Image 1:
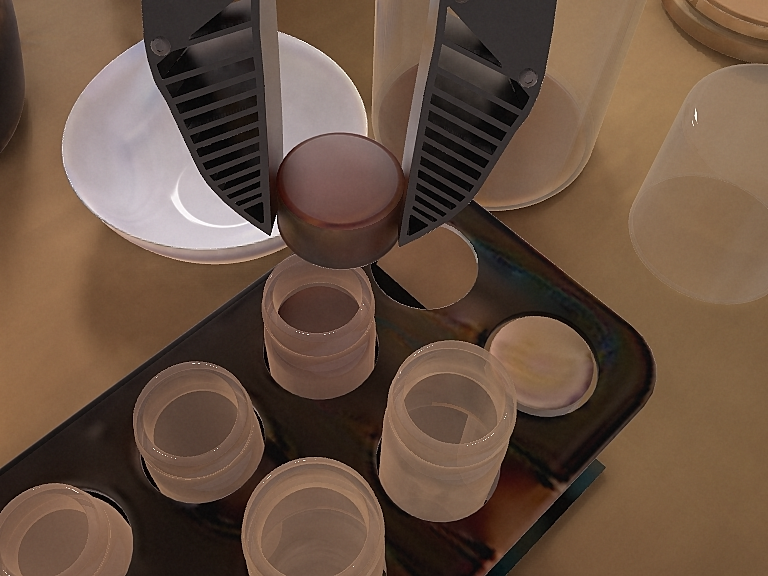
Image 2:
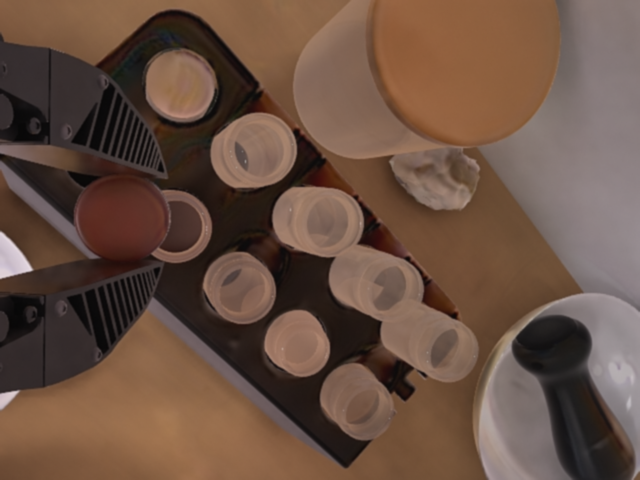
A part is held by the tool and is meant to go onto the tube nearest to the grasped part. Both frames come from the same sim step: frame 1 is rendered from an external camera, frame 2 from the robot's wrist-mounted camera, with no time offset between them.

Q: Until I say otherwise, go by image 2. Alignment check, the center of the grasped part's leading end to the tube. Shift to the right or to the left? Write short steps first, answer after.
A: Leading end at (125, 216), tube at (176, 228)
Gap along the axis ≈ 6.0 mm
Pushed straight on, it lands at (126, 215)
Its miss has a component of 49.6 px to the left
Scale that way ≈ 2.81 px/mm
Offset = 49.6 / 2.81 = 17.7 mm
Final answer: right
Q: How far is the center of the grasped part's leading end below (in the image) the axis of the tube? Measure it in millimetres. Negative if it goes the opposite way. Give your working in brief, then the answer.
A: Leading end at (125, 216), tube at (176, 228)
Gap along the axis ≈ 6.0 mm
Pushed straight on, it lands at (126, 215)
Its miss has a component of 13.8 px toward the top of the picture
Scale that way ≈ 2.67 px/mm
Offset = 13.8 / 2.67 = 5.2 mm
Final answer: -5.2
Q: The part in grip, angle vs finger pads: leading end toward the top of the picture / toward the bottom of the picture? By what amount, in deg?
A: 1° up
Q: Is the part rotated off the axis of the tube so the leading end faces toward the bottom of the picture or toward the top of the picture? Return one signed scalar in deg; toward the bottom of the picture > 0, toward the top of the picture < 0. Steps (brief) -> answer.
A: Leading end at (125, 216)
10 mm back along its center line: (123, 217)
If it were straight, that would be at (124, 218)
The difference has a component of 0.5 px toward the top of the picture
At about 2.95 px/mm, that's 0.5 / 2.95 = 0.2 mm
Its rear end leans asin(0.2 / 10) = 1° that way, so its leading end points toward the bottom of the picture
Final answer: 1
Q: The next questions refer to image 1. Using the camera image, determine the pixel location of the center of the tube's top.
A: (317, 292)
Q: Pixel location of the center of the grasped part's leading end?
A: (340, 218)
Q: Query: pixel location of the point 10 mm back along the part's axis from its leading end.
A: (340, 191)
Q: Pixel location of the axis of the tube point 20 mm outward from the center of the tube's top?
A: (314, 243)
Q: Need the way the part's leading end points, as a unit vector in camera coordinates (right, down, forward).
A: [-0.05, 0.54, 0.84]
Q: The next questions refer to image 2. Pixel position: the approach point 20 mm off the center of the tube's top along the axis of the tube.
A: (179, 232)
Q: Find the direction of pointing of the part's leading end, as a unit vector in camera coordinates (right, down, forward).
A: [-0.29, -0.08, 0.95]
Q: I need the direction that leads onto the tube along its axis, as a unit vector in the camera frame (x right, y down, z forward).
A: [-0.30, -0.09, 0.95]
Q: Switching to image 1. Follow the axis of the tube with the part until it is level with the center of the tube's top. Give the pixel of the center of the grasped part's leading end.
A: (340, 232)
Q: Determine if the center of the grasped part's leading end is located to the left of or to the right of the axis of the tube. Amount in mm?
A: 6.2 mm right
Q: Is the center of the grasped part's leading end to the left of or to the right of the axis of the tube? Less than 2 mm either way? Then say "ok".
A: right
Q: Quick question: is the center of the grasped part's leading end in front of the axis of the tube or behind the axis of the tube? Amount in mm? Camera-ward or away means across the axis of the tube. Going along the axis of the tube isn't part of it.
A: 17.3 mm behind
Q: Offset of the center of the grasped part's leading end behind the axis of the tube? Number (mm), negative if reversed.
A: 17.3
